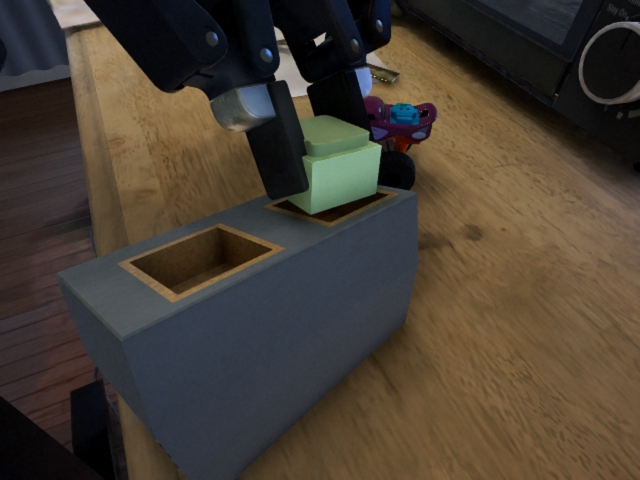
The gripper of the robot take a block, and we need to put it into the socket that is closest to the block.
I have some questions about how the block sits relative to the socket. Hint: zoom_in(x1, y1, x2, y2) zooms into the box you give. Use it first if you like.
zoom_in(230, 80, 470, 320)
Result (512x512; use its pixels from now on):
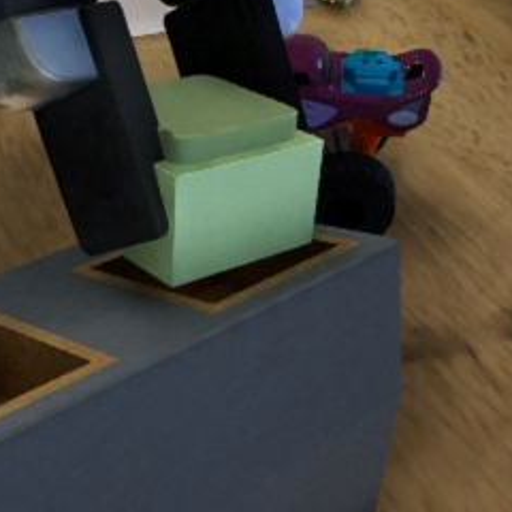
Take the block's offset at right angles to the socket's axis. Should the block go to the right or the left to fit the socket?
It should go to the right.
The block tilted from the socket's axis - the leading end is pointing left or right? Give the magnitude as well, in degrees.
8° left
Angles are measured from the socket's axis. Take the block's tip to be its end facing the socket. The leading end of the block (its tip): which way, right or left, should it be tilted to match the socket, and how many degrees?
Right, 8°
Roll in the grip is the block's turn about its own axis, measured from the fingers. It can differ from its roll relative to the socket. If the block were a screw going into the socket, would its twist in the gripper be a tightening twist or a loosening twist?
It would be a tightening twist of 9 degrees.
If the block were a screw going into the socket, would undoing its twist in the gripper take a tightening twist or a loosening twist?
It would take a loosening twist of 9 degrees.
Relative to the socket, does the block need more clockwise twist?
No.
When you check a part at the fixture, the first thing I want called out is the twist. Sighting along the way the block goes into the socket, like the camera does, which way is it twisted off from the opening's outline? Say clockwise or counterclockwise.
clockwise
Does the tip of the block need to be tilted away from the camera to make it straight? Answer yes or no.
no
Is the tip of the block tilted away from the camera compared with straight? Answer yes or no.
yes
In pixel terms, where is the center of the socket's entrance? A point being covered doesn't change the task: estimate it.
(213, 256)
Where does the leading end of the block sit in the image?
(188, 231)
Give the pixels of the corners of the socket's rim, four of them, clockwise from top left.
(89, 268), (214, 218), (340, 244), (213, 304)
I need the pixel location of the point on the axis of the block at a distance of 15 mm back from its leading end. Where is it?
(192, 152)
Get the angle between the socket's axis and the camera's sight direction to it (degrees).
71
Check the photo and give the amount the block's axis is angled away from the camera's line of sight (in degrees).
65
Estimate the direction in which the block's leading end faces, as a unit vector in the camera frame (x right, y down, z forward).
[-0.05, 0.86, 0.52]
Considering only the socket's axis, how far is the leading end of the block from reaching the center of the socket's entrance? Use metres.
0.0043 m
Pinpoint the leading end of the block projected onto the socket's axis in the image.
(211, 233)
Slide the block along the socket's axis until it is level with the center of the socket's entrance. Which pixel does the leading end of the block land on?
(191, 254)
